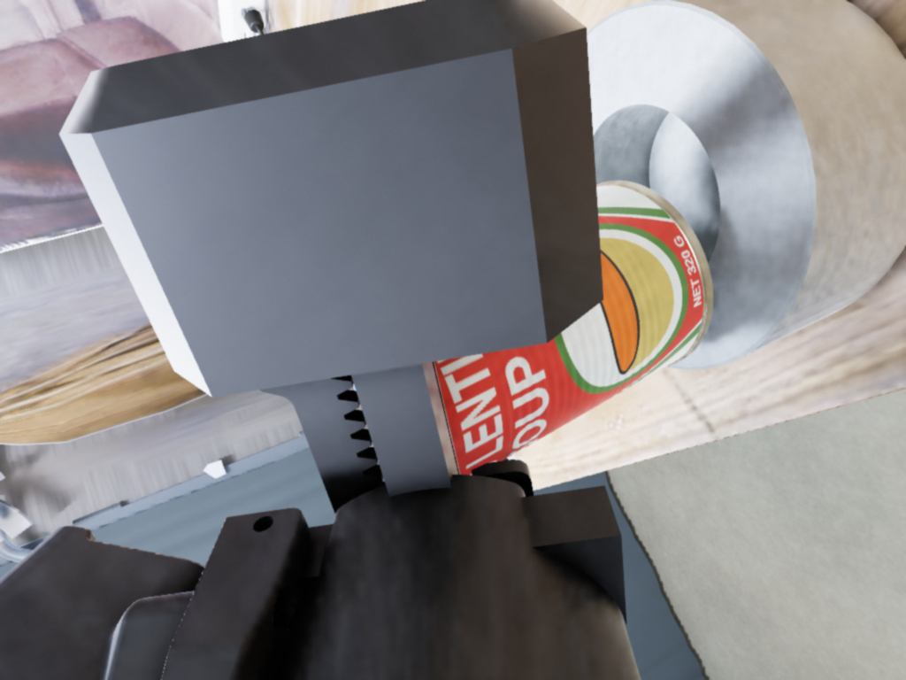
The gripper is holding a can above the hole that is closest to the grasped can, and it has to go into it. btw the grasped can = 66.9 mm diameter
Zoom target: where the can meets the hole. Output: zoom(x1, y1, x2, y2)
zoom(300, 40, 820, 560)
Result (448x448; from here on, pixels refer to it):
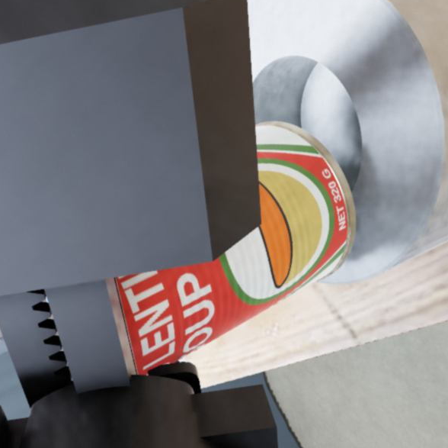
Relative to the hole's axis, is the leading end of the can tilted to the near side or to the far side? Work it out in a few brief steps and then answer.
If it were straight, the can would be seen about 51° from end-on
It's seen about 49° from end-on
Its back end leans 51 - 49 = 2° to the near side, so its leading end points to the far side
So: Far side
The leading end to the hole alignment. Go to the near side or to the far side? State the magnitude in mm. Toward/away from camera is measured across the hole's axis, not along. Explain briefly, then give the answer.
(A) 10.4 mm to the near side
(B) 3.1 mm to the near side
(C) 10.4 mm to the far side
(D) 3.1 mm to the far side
Leading end at (284, 203), hole at (294, 141)
Gap along the axis ≈ 17.0 mm
Pushed straight in, it lands at (315, 191)
Its miss has a component of 5.3 px to the near side
Scale that way ≈ 1.73 px/mm
Offset = 5.3 / 1.73 = 3.1 mm
So: D
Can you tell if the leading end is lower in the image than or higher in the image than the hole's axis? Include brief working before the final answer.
Leading end at (284, 203), hole at (294, 141)
Gap along the axis ≈ 17.0 mm
Pushed straight in, it lands at (315, 191)
Its miss has a component of 54.9 px toward the bottom of the picture
Scale that way ≈ 2.4 px/mm
Offset = 54.9 / 2.4 = 22.9 mm
So: Lower
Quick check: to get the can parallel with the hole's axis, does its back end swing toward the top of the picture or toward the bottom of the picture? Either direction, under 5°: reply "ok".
ok
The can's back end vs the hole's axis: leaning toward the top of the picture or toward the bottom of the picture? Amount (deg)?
Down, 4°
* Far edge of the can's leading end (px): (236, 216)
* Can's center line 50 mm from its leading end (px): (186, 249)
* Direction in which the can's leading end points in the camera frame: [0.84, -0.38, 0.40]
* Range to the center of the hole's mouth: 23.0 cm
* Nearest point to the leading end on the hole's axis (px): (262, 151)
